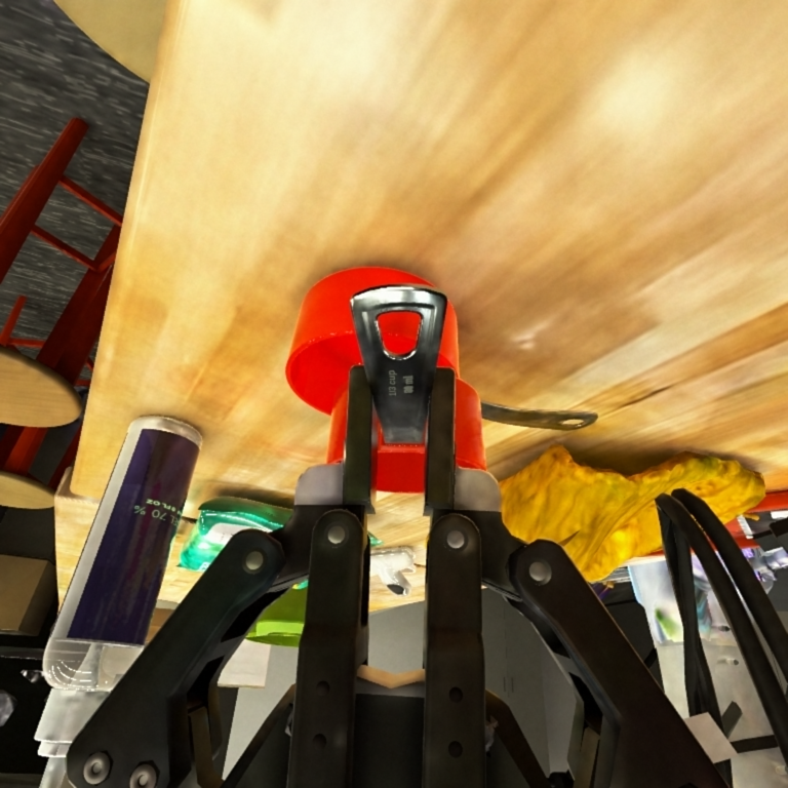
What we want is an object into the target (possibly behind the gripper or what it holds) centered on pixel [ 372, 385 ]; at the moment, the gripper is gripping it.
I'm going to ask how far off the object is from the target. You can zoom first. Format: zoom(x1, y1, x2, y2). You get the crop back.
zoom(220, 270, 610, 660)
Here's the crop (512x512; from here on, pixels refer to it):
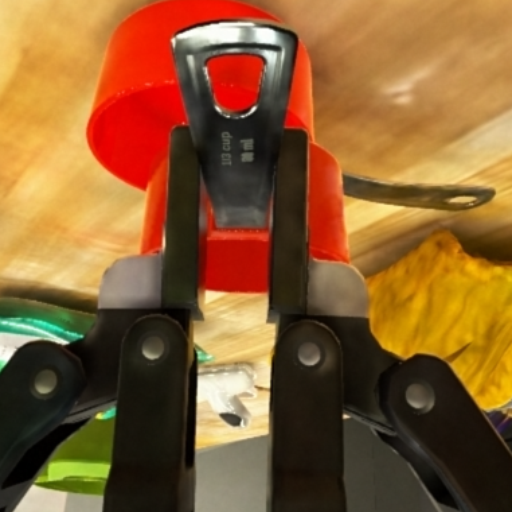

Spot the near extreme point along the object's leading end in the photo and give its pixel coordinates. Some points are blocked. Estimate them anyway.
[252, 126]

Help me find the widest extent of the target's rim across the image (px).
217

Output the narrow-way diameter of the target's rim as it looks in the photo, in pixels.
114

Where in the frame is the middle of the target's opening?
[200, 151]

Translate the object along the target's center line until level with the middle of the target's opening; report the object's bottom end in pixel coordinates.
[245, 154]

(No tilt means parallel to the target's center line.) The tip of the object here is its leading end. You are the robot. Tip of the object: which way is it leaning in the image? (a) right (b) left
b

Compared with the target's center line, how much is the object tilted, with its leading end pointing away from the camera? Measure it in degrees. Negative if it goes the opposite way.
-7

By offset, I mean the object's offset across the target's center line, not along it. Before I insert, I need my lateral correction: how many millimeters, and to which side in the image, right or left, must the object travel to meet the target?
14.7 mm, left

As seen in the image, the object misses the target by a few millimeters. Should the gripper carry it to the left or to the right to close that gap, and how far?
To the left, 14.7 mm

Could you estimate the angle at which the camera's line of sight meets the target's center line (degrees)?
58

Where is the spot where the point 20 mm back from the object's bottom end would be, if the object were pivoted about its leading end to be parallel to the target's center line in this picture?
[242, 226]

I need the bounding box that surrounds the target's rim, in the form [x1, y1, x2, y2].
[92, 85, 307, 201]

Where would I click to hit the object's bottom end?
[245, 169]

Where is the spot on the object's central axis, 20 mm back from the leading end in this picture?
[243, 229]

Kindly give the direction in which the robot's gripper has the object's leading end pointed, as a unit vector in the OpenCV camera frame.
[0.03, -0.91, 0.41]
